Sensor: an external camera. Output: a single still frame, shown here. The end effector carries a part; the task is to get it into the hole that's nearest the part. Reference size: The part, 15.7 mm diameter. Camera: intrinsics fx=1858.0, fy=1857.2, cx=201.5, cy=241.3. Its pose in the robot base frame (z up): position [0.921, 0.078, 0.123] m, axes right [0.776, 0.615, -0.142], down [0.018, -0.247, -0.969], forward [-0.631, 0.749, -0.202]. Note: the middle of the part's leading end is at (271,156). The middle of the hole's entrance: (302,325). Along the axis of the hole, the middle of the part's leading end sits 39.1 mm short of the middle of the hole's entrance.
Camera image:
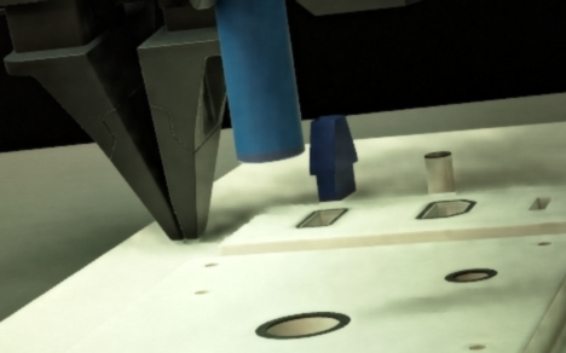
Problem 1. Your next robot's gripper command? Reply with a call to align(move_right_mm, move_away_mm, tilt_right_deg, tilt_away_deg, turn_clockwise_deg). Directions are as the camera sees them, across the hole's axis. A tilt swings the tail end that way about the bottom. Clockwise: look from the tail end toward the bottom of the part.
align(1.9, -3.7, 0, 0, 0)
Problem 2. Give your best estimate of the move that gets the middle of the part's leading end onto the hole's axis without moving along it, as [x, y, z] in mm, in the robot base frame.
[3.7, -1.8, 0.0]
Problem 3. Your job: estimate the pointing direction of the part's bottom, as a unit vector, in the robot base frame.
[0.01, 0.00, -1.00]
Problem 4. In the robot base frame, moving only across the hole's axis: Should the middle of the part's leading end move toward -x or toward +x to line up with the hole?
+x
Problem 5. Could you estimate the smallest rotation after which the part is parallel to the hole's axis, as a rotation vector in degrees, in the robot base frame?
[0, 0, 0]
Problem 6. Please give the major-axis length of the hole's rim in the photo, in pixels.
74 px
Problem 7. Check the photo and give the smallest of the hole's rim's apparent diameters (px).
19 px
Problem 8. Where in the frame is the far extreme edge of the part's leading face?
(270,151)
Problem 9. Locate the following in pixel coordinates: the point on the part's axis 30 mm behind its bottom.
(252,25)
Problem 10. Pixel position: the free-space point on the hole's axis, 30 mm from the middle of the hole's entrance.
(285,197)
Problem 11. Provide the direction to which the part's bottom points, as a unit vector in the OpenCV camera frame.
[0.15, 0.97, 0.19]
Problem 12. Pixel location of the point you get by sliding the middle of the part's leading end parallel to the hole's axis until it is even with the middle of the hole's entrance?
(294,322)
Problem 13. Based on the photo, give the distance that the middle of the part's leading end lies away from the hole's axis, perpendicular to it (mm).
4.1 mm
